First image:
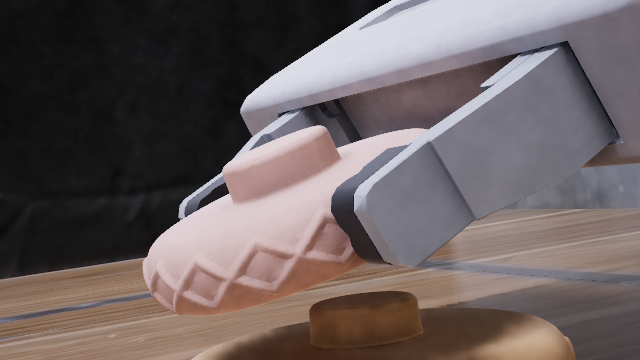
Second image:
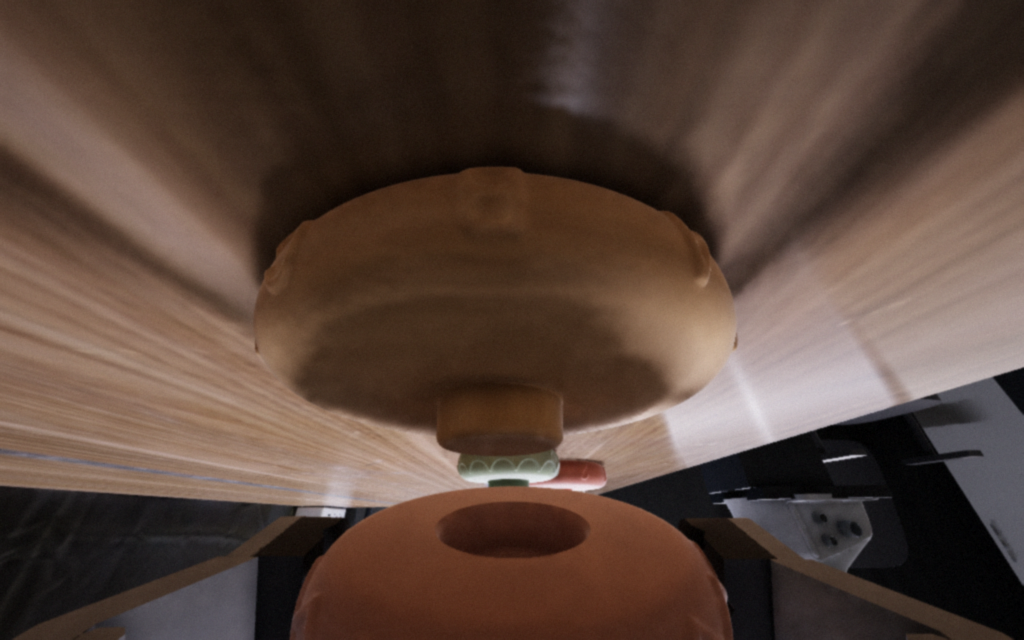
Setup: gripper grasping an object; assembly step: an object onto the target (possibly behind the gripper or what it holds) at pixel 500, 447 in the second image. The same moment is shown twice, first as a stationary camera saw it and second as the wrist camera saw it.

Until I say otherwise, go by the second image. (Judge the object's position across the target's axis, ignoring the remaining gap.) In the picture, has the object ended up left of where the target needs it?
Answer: No
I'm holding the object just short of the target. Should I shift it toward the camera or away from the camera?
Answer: I should shift it toward the camera.
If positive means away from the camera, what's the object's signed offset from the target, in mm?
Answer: +11 mm
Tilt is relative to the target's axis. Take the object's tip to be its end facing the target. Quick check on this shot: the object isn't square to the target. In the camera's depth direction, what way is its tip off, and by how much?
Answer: Toward the camera, 17°
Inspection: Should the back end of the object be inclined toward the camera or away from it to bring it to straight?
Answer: The back end should be inclined 17° toward the camera.
